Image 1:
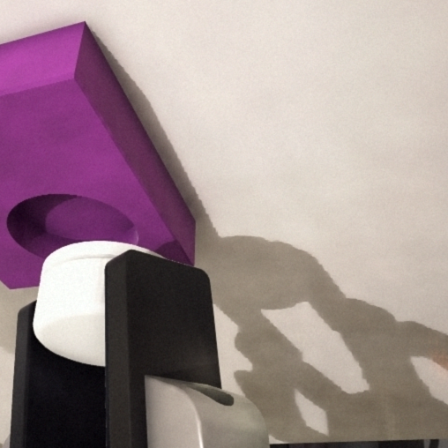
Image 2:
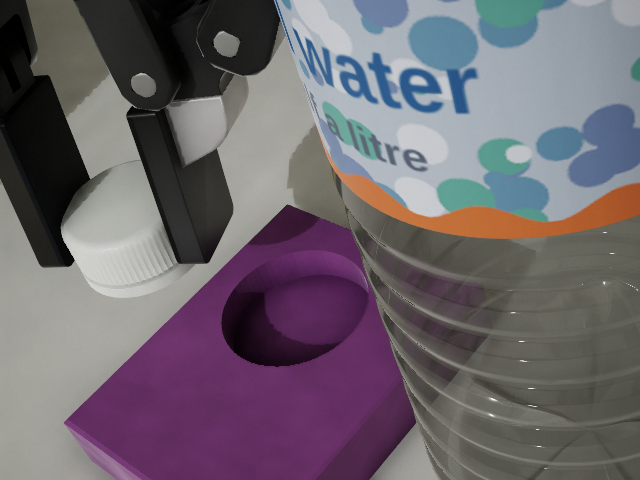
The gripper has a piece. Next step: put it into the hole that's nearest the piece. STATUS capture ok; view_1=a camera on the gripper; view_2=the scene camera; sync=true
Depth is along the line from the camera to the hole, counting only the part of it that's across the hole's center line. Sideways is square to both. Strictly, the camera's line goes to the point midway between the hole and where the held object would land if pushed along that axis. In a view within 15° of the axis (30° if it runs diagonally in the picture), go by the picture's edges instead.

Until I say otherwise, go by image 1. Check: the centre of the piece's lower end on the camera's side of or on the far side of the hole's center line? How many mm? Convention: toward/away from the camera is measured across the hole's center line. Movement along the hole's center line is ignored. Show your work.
Image 1: leading end at [111, 277], hole at [72, 232]
Image 2: leading end at [147, 248], hole at [294, 305]
Let g be the gap along the axis, d the offset away from image 1's camera, and s the offset to the right in image 1
s ≈ 11.1 mm
In image 1 it looks 8.1 mm out along the axis: 0.85 g + 0.52 d - 0.02 s = 8.1
In image 2 it looks -25.5 mm across the axis (right is positive): 1.0 d - 0.03 s = -25.5
Solving: g = 25.2 mm, d = -25.2 mm
Answer: 25.2 mm to the camera's side

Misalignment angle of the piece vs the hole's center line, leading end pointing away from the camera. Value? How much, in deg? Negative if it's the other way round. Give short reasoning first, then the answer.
Leading end at [111, 277]
10 mm back along its center line: [107, 320]
If it were straight, that would be at [106, 319]
The difference has a component of 0.1 px away from the camera
At about 2.04 px/mm, that's 0.1 / 2.04 = 0.0 mm
Its rear end leans asin(0.0 / 10) = 0° that way
Answer: 0
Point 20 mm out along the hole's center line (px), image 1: [60, 299]
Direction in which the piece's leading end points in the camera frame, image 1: [0.08, -0.78, 0.62]
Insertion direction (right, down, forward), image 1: [0.09, -0.78, 0.62]
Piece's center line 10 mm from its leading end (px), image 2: [130, 216]
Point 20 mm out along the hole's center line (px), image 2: [269, 247]
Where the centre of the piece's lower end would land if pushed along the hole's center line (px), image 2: [185, 319]
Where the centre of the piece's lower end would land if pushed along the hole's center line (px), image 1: [122, 185]

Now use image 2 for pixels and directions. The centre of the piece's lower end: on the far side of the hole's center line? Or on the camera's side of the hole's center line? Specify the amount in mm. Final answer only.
12.0 mm to the far side

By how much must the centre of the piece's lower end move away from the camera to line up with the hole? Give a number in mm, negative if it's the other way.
-12.0
